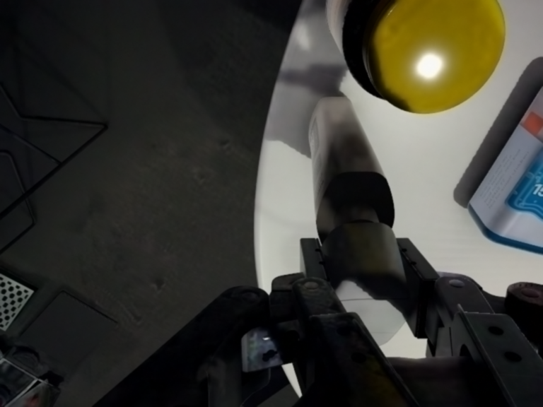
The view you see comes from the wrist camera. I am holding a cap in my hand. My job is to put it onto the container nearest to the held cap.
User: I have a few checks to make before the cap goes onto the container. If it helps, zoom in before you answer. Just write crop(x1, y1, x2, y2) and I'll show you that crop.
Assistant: crop(250, 170, 420, 340)
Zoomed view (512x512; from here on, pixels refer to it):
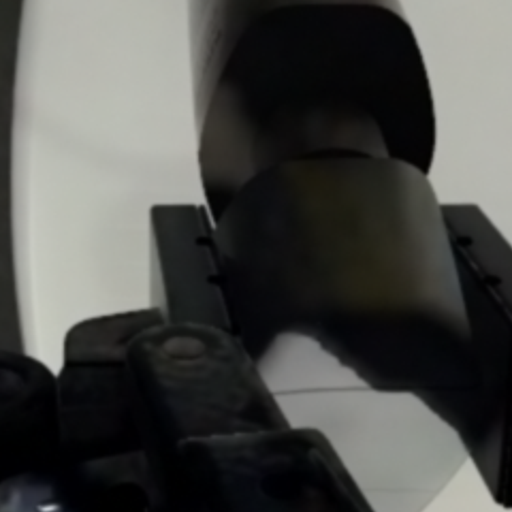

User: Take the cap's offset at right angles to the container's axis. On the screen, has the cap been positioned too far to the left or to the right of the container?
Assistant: It has been positioned too far to the left.

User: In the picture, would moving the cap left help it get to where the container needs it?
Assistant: No

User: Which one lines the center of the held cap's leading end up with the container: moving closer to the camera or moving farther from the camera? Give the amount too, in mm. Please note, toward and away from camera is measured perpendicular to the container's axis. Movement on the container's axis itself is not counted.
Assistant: Closer, 6.6 mm

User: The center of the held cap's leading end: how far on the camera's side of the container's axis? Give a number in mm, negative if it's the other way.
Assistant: -6.6

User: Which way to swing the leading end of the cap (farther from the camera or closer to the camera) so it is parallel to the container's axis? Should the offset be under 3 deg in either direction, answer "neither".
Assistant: Farther
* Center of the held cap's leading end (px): (319, 283)
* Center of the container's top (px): (332, 206)
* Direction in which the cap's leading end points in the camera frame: [-0.01, -0.68, 0.73]
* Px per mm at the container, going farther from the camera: 6.2
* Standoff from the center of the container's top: 6.4 mm
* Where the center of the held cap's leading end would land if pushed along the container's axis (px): (312, 251)
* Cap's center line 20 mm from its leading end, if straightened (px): (344, 397)
